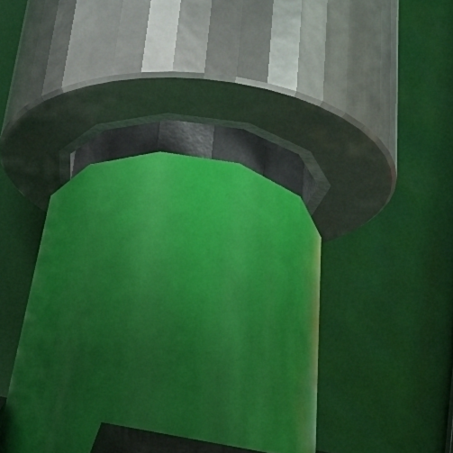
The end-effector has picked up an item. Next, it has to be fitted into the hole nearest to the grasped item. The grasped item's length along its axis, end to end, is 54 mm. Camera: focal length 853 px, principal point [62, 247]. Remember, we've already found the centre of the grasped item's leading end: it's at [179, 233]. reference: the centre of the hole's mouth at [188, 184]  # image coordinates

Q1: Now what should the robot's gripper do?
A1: Tilt the item's tail end 9° away from the viewer, pivoting on its leading end. Shift the item 1 mm to the right and 12 mm away from the viewer. Then slide it straight in.
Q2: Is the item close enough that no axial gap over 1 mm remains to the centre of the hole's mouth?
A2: No
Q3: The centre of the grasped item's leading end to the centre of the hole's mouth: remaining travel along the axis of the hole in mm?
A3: 16 mm
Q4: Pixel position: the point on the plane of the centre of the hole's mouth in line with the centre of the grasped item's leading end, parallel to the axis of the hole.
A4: [188, 154]
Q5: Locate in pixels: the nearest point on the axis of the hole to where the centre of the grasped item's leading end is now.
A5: [180, 258]
